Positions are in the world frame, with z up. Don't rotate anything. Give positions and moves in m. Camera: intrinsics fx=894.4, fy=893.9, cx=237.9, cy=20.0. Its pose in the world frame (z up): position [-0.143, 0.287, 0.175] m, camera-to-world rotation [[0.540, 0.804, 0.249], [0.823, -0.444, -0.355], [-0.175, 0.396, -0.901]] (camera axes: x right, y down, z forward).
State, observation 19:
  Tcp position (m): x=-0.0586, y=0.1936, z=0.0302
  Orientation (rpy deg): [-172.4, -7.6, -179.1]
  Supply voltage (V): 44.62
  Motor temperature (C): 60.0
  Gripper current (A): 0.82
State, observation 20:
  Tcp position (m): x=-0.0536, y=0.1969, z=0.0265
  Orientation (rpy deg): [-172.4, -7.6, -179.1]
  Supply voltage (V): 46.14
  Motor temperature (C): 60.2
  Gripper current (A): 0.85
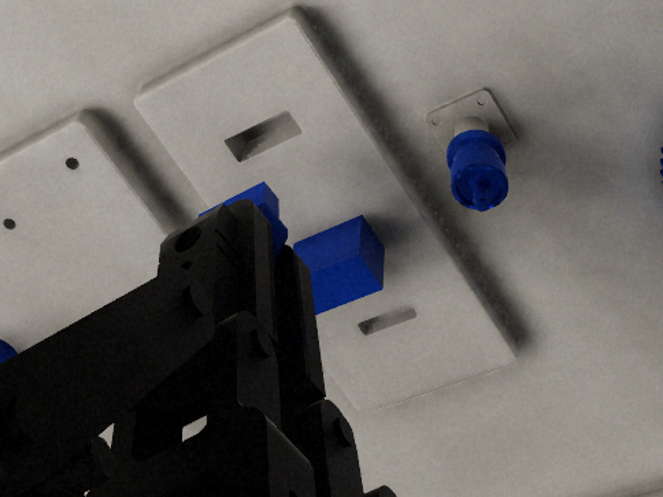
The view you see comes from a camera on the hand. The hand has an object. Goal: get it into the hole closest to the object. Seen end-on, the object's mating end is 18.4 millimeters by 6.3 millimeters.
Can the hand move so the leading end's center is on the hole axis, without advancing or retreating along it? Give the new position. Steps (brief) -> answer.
Now at x=-0.0536, y=0.1969, z=0.0265
Move by x=-0.0026, y=0.0041, z=0.0000
x: -0.0536 - 0.0026 = -0.0562
y: 0.1969 + 0.0041 = 0.2010
z: 0.0265 + 0.0000 = 0.0265
Answer: x=-0.0562, y=0.2010, z=0.0265
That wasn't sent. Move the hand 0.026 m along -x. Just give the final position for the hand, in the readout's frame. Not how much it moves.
x=-0.0796, y=0.1969, z=0.0265
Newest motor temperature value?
60.2 C
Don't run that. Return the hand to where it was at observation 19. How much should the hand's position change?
x=-0.0050, y=-0.0033, z=0.0037
